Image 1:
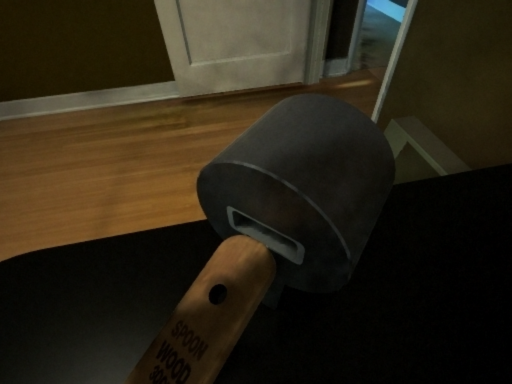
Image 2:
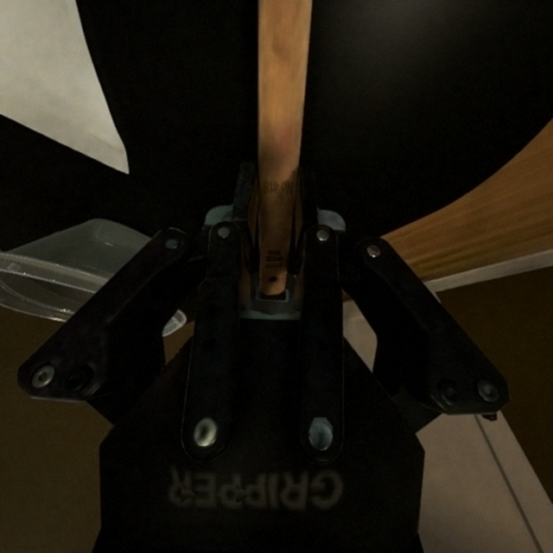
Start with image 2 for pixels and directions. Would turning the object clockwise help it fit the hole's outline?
Yes.

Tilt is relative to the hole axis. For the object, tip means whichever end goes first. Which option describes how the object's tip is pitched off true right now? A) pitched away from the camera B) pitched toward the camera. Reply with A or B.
B

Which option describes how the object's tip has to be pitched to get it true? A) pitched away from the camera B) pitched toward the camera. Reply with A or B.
A

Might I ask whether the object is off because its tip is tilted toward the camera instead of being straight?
Yes
